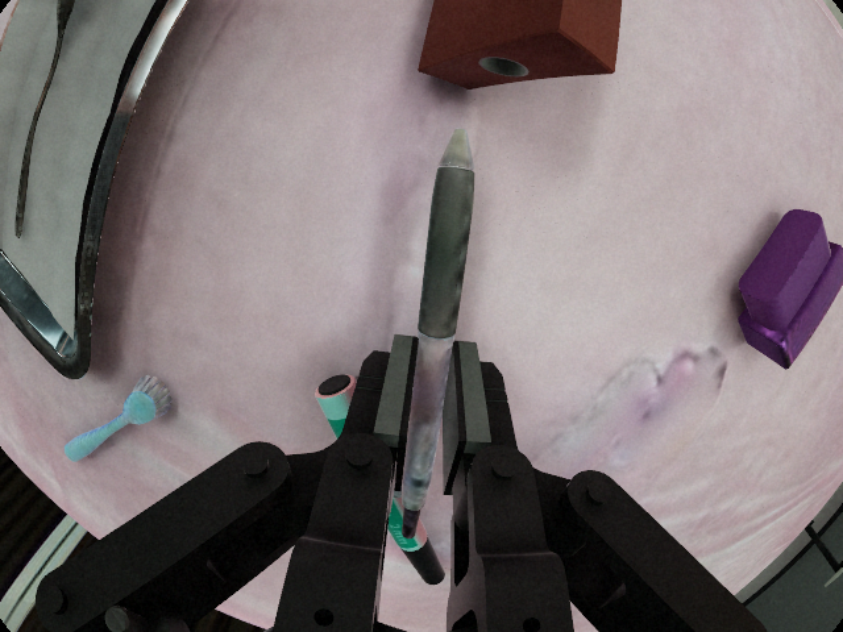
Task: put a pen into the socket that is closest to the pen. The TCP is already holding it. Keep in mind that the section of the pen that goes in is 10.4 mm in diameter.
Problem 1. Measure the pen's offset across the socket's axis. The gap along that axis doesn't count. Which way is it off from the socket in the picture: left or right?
Left
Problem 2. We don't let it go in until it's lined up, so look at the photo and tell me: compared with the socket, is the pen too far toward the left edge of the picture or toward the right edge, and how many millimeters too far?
Toward the left edge, 7 mm
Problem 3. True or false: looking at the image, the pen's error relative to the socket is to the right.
False
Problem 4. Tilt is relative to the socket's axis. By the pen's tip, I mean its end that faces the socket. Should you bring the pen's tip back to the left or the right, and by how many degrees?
The right, 5°
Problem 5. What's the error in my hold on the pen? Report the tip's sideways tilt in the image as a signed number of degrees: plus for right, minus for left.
-5°
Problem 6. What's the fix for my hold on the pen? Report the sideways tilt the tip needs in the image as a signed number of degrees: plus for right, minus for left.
5°
